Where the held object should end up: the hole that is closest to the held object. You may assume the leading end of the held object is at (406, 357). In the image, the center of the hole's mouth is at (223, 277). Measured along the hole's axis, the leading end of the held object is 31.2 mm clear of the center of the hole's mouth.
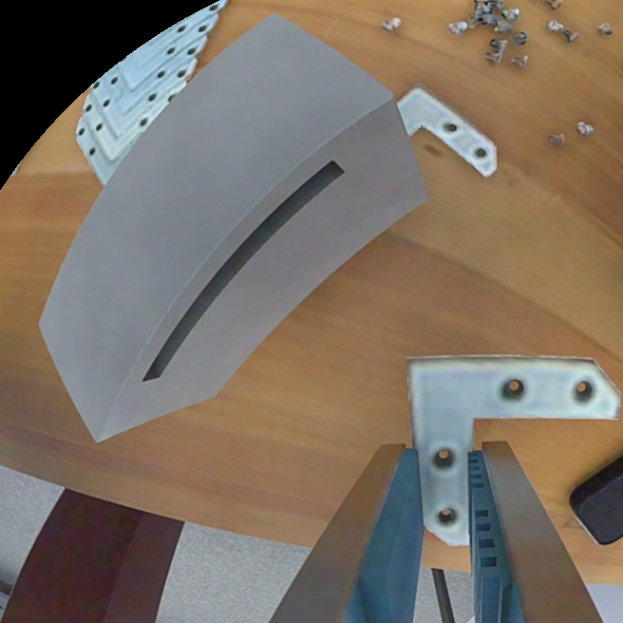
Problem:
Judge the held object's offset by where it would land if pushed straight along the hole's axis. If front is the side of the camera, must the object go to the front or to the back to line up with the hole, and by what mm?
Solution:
To the front, 15 mm.

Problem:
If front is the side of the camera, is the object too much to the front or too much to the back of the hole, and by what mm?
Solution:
Too much to the back, 15 mm.

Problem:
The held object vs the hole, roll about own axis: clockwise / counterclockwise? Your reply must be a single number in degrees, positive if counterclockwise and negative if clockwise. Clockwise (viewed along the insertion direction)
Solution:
1

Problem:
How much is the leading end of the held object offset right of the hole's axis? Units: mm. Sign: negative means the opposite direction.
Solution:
17

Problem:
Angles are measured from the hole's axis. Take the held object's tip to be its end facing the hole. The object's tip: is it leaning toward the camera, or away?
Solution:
toward

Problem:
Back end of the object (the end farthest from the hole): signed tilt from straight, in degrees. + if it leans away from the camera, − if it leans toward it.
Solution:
2°

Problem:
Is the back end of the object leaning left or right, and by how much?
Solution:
Right, 11°

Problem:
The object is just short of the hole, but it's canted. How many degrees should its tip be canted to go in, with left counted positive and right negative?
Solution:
-11°

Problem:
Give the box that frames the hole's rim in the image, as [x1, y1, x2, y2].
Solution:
[140, 158, 345, 382]

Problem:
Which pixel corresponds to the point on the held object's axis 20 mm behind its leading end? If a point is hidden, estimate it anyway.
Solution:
(478, 422)

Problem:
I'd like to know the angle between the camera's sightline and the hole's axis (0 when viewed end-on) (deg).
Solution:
60

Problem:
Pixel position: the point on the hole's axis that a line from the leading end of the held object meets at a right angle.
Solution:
(326, 413)

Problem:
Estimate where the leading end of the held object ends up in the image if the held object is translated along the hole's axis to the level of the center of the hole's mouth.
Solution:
(317, 246)

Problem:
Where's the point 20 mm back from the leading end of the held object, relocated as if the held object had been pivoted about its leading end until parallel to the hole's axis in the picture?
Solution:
(465, 435)
